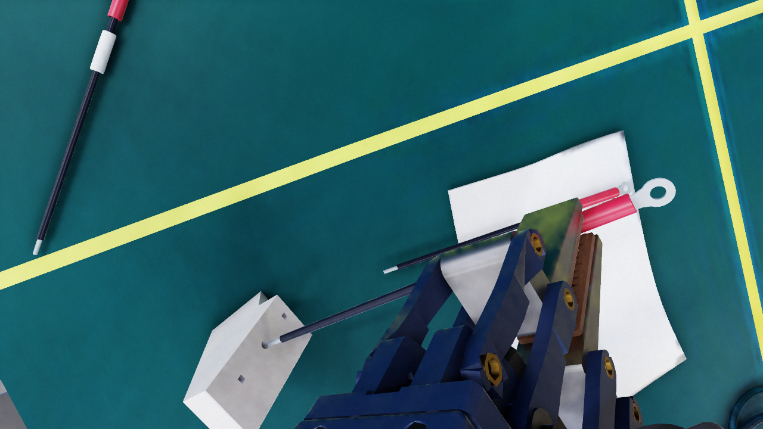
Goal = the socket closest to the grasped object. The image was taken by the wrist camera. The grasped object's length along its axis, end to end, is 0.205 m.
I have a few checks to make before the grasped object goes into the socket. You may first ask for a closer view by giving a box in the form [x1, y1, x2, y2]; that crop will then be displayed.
[210, 300, 310, 400]
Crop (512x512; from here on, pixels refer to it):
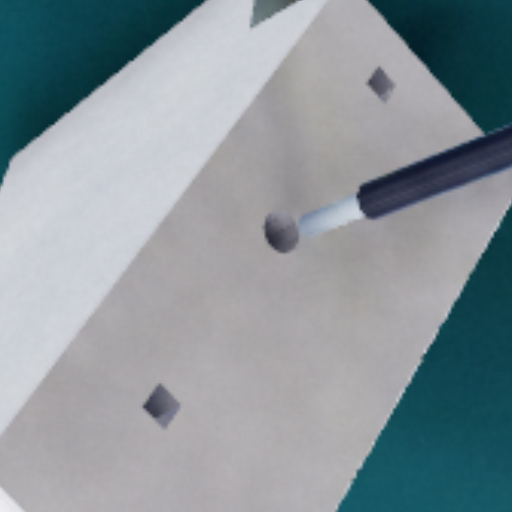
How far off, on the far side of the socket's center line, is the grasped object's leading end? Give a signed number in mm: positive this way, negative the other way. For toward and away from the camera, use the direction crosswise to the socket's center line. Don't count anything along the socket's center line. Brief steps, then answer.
Leading end at [306, 225], socket at [281, 231]
Gap along the axis ≈ 2.1 mm
Pushed straight in, it lands at [293, 232]
Its miss has a component of 10.9 px further from the camera
Scale that way ≈ 7.02 px/mm
Offset = 10.9 / 7.02 = 1.6 mm
Final answer: 1.6
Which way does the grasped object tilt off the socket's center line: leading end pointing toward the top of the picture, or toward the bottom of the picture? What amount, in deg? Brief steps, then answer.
Leading end at [306, 225]
20 mm back along its center line: [439, 174]
If it were straight, that would be at [433, 159]
The difference has a component of 15.4 px toward the bottom of the picture
At about 9.74 px/mm, that's 15.4 / 9.74 = 1.6 mm
Its back end leans asin(1.6 / 20) = 5° that way, so its leading end points toward the top of the picture
Final answer: 5 degrees up
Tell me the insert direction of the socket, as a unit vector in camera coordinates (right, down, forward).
[-0.77, 0.47, 0.44]
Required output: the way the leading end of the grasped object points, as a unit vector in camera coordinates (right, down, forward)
[-0.80, 0.39, 0.46]
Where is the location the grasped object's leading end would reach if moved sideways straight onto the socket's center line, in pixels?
[294, 224]
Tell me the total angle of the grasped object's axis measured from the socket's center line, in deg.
5
